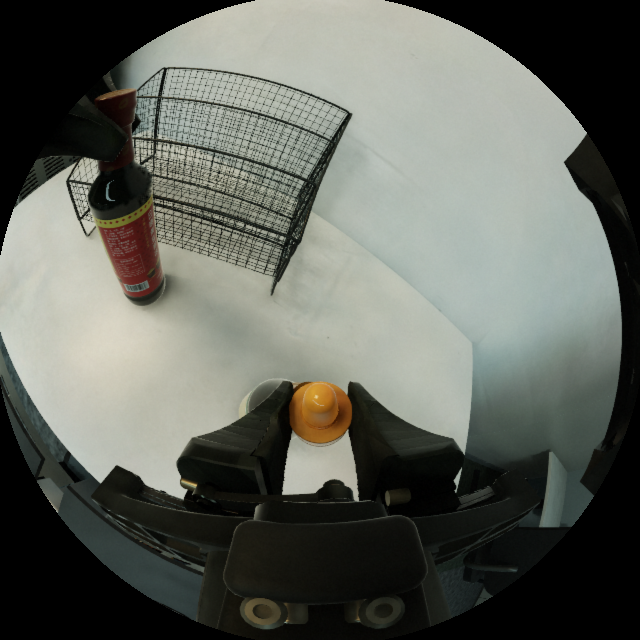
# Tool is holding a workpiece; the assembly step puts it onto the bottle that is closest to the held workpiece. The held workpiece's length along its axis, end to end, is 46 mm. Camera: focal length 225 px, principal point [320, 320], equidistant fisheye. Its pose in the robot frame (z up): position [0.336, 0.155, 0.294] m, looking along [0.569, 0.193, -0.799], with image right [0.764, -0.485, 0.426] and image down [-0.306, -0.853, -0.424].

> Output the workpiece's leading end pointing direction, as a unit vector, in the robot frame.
[0.29, -0.34, -0.90]
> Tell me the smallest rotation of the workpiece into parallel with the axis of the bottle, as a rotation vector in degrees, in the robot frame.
[20, 17, 0]
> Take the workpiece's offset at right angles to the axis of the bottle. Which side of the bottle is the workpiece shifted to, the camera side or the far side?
The camera side, 1.2 mm.
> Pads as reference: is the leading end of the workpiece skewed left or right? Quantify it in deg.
right, 1°
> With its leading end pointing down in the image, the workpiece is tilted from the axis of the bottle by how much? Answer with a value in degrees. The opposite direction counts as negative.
12
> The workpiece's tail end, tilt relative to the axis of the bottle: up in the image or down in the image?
up
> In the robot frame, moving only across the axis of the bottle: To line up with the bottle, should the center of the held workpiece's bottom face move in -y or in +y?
+y
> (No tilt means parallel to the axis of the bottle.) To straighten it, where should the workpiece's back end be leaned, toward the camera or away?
It should be leaned away from the camera.
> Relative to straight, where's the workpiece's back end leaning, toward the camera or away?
It's leaning toward the camera.
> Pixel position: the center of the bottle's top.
[310, 402]
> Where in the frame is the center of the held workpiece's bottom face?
[320, 418]
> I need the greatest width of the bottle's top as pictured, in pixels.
42 px
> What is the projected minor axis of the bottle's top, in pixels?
39 px
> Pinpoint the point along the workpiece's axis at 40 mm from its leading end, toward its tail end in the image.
[319, 399]
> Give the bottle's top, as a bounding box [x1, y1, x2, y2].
[289, 381, 329, 423]
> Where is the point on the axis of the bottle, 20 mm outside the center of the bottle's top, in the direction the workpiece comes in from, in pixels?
[325, 398]
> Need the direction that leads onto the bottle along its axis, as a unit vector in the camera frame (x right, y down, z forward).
[-0.43, 0.42, 0.80]
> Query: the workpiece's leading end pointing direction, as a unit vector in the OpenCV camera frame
[0.00, 0.58, 0.82]
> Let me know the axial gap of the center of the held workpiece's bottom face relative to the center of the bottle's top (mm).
11.6 mm
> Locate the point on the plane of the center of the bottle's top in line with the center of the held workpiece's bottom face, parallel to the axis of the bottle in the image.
[311, 419]
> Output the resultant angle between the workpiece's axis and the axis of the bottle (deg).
26°
